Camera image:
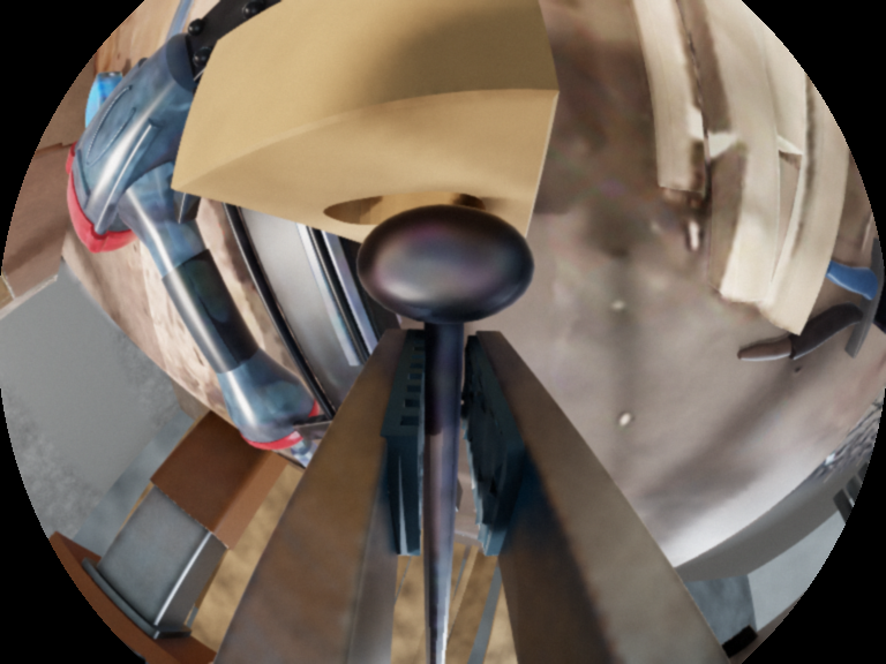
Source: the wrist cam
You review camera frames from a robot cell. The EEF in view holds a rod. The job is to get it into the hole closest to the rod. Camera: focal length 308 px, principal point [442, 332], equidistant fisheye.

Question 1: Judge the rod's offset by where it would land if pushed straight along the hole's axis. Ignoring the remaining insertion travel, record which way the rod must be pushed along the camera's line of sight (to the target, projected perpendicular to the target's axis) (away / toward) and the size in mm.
Away, 6.9 mm
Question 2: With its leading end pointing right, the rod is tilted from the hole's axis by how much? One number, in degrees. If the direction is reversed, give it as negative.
1
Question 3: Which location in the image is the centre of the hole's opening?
[403, 210]
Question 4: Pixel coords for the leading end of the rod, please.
[445, 209]
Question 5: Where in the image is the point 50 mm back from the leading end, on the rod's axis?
[440, 422]
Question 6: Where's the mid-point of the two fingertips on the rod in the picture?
[442, 377]
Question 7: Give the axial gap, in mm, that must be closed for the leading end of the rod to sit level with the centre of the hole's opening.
1.5 mm
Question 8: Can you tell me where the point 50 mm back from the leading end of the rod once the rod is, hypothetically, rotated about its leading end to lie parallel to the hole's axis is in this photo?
[443, 423]
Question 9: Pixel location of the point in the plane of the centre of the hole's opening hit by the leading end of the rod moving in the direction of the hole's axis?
[445, 203]
